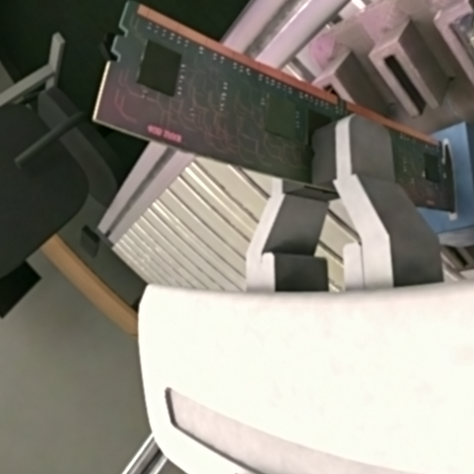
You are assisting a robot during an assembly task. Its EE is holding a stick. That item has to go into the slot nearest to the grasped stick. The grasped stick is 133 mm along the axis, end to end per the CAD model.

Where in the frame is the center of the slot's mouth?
(449, 177)
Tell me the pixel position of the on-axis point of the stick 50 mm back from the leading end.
(365, 152)
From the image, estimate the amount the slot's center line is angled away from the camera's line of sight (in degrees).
34.0 degrees
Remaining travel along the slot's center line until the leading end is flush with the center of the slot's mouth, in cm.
0.3 cm
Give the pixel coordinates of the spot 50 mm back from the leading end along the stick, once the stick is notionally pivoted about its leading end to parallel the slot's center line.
(365, 140)
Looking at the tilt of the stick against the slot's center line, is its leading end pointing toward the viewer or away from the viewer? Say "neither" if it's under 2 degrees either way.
Away
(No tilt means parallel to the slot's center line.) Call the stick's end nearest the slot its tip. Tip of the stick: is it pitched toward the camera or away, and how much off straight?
Away, 2.5°
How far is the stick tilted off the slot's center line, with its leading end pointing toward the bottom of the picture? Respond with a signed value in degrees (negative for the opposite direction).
-3.9
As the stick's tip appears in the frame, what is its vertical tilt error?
Tip tilted up
